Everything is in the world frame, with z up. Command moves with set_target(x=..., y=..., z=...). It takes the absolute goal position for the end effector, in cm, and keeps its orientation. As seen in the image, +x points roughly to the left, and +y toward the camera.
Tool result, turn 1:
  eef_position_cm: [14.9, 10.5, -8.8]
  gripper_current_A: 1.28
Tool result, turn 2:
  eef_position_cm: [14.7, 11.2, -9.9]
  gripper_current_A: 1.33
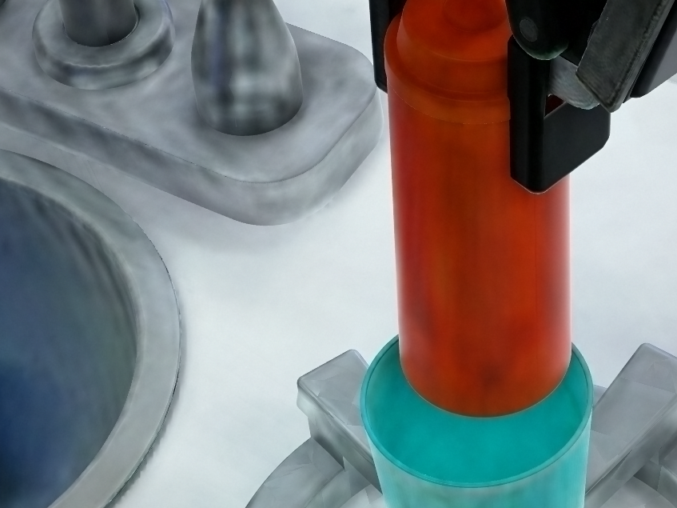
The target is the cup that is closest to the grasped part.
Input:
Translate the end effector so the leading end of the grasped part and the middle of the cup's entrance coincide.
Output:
set_target(x=15.0, y=12.0, z=-10.2)
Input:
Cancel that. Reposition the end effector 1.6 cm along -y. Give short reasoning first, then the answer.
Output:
Now at [14.7, 11.2, -9.9]
Move by [0.0, -1.6, 0.0]
x: 14.7 + 0.0 = 14.7
y: 11.2 - 1.6 = 9.6
z: -9.9 + 0.0 = -9.9
Answer: set_target(x=14.7, y=9.6, z=-9.9)
